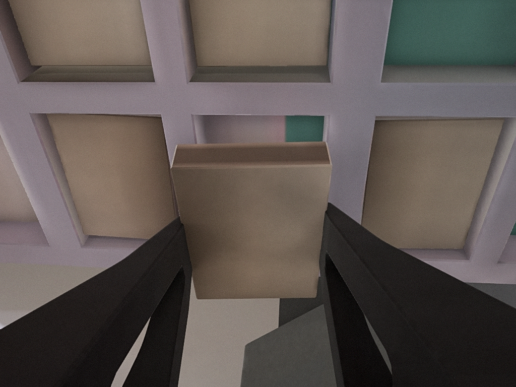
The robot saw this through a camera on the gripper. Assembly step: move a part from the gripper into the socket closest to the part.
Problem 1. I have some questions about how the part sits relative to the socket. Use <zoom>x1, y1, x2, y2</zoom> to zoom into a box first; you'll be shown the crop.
<zoom>130, 20, 430, 320</zoom>
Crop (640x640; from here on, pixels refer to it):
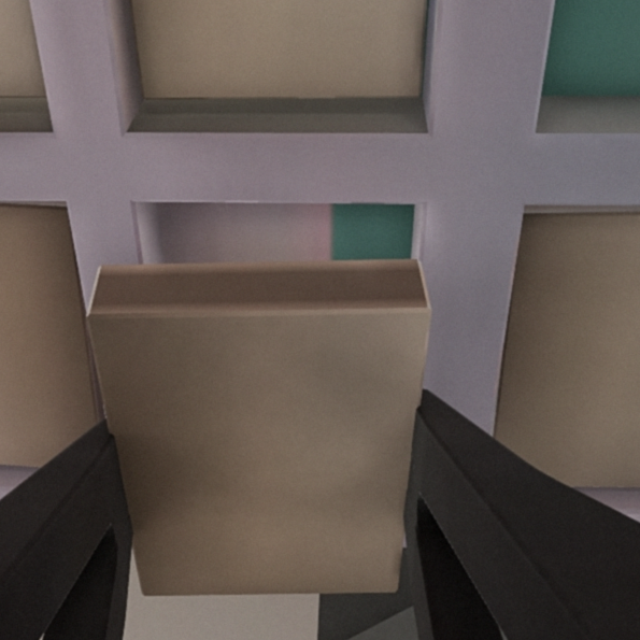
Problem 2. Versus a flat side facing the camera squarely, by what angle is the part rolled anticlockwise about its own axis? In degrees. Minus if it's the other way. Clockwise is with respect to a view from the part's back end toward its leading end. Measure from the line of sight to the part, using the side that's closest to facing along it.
2
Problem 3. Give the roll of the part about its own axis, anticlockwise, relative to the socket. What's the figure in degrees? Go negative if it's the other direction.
-1
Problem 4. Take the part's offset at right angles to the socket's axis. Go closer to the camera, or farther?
Farther.
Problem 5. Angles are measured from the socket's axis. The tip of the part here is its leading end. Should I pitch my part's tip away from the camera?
Yes.
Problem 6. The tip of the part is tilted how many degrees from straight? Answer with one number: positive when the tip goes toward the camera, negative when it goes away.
+4°
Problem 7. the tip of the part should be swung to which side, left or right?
right
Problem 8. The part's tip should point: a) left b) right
b
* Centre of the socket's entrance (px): (281, 368)
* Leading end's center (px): (265, 420)
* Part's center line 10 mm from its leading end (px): (264, 476)
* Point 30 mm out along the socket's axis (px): (266, 506)
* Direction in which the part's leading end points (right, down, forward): [0.00, -0.66, 0.75]
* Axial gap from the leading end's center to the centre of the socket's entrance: 19.1 mm
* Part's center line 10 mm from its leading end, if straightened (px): (258, 471)
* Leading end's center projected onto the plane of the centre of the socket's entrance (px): (275, 340)
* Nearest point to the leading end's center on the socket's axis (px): (272, 450)
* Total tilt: 7°
